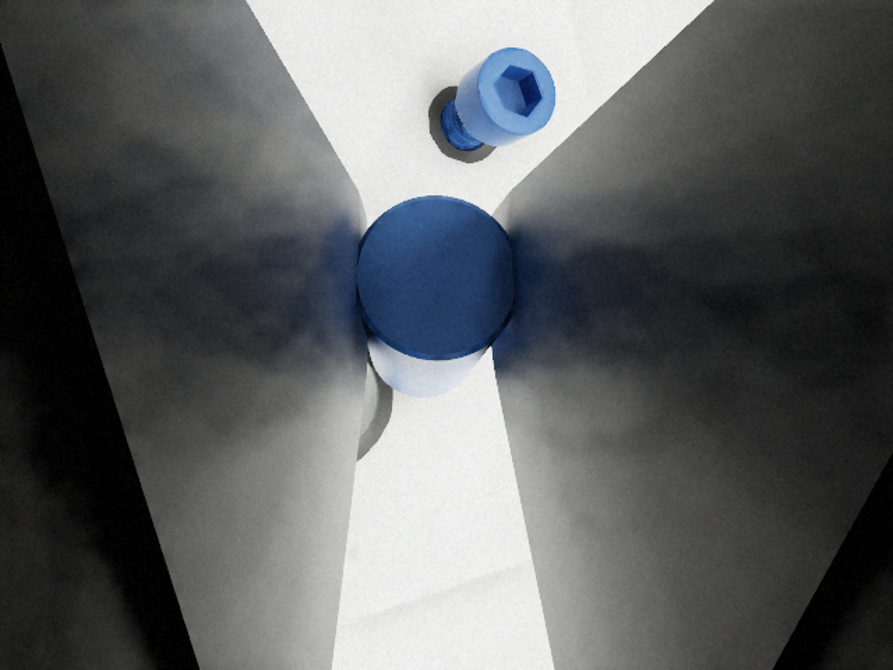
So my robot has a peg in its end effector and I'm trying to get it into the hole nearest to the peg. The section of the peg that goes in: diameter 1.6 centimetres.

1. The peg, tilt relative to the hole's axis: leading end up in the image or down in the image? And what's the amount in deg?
Down, 5.7 degrees
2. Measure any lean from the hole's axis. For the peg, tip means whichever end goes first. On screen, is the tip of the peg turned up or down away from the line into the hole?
down
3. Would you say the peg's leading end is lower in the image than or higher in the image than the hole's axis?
Higher
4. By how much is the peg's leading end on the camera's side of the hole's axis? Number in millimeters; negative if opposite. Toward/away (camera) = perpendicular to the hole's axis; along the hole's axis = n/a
-13.7
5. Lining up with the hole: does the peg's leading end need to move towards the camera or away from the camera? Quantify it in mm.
Towards, 13.7 mm
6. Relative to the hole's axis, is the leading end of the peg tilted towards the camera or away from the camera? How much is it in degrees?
Away, 20.2 degrees
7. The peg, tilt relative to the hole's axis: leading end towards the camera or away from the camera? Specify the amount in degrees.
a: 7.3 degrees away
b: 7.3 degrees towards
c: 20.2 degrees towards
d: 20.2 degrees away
d
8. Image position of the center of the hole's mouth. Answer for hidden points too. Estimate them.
x=324, y=397
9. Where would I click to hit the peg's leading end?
x=423, y=344
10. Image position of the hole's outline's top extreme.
x=323, y=339
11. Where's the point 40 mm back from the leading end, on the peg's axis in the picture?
x=433, y=296
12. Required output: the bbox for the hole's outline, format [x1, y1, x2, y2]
[267, 340, 378, 455]
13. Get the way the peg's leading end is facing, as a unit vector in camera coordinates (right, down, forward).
[-0.05, 0.14, 0.99]
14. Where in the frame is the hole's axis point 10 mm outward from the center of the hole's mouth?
x=344, y=398
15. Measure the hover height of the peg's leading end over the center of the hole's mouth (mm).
5.6 mm
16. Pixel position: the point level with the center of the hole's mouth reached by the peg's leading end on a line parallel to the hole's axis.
x=409, y=345
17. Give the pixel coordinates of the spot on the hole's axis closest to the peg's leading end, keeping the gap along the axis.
x=335, y=397
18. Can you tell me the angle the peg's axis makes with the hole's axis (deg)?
21.0 degrees
